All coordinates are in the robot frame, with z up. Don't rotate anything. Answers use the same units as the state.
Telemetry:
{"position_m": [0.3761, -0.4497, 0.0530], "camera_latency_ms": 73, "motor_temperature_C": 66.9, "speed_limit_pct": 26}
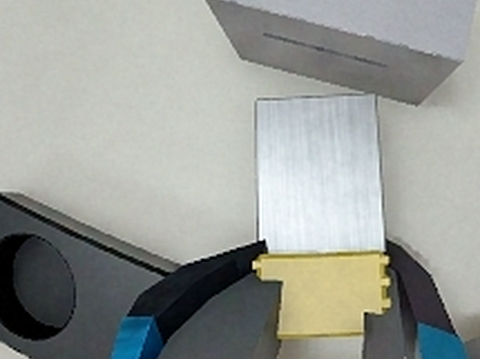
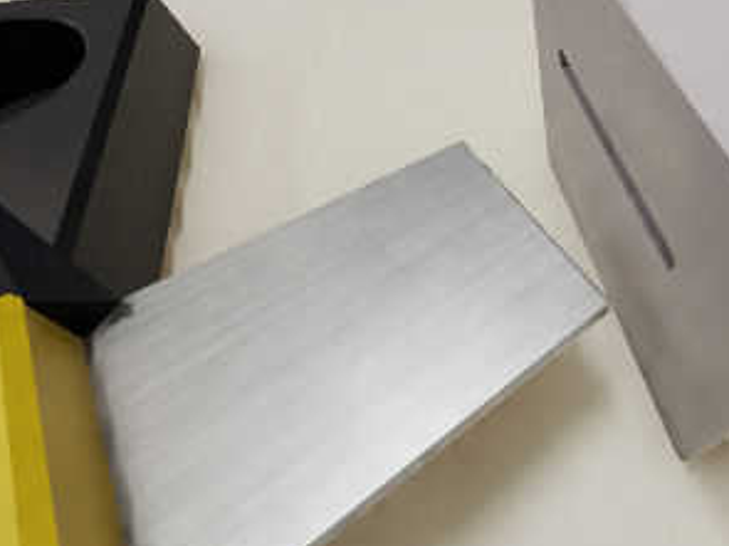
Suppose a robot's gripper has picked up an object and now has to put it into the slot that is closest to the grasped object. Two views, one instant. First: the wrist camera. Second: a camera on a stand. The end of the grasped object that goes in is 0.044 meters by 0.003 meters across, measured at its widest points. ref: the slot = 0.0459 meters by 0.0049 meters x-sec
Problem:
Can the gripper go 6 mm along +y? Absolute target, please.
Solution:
[0.3761, -0.4437, 0.0530]
